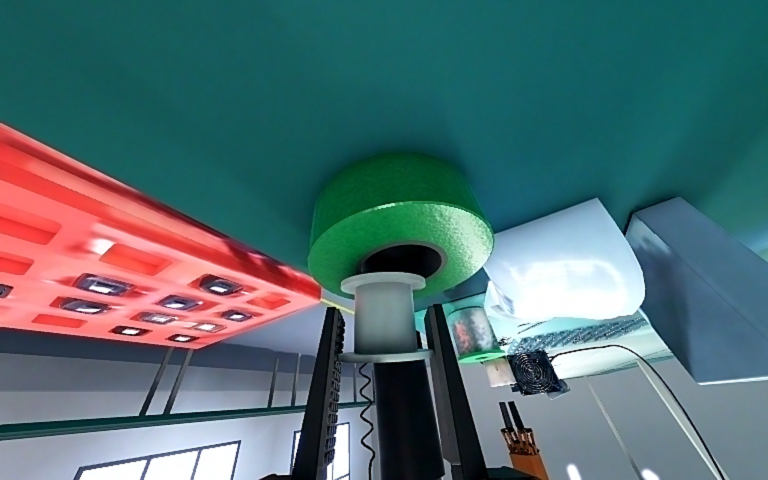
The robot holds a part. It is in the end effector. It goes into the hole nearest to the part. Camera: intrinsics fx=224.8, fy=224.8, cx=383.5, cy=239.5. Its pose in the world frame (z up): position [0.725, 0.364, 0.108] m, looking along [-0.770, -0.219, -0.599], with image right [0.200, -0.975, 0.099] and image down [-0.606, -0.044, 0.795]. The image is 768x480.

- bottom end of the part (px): (383, 283)
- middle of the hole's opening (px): (401, 268)
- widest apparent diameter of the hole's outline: 81 px
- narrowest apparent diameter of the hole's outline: 40 px
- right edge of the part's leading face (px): (424, 280)
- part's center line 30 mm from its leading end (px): (385, 337)
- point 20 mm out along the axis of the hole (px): (406, 297)
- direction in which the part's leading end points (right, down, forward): [-0.04, -0.91, 0.40]
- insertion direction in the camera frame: [-0.10, -0.79, 0.60]
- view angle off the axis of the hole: 60.9 deg
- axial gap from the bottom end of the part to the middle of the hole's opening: 11 mm
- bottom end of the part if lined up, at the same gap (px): (404, 283)
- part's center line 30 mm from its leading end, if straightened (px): (388, 335)
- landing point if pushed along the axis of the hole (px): (381, 267)
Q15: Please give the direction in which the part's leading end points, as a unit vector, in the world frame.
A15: [0.23, -0.01, -0.97]
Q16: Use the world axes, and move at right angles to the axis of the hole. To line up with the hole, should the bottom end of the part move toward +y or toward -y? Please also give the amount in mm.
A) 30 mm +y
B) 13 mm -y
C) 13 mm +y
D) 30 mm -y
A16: B
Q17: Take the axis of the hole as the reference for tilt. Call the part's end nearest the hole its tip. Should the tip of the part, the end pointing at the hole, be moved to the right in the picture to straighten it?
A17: No
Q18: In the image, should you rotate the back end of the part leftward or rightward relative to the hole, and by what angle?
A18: Rightward, 4.4°
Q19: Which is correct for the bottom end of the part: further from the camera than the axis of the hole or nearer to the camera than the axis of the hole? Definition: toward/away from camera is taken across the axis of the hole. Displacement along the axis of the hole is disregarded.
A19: nearer
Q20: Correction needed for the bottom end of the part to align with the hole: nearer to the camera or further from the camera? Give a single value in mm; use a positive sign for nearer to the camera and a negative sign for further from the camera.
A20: -4
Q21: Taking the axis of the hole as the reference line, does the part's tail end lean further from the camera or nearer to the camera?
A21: further
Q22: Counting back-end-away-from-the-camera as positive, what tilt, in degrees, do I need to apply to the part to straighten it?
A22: -12.9 degrees
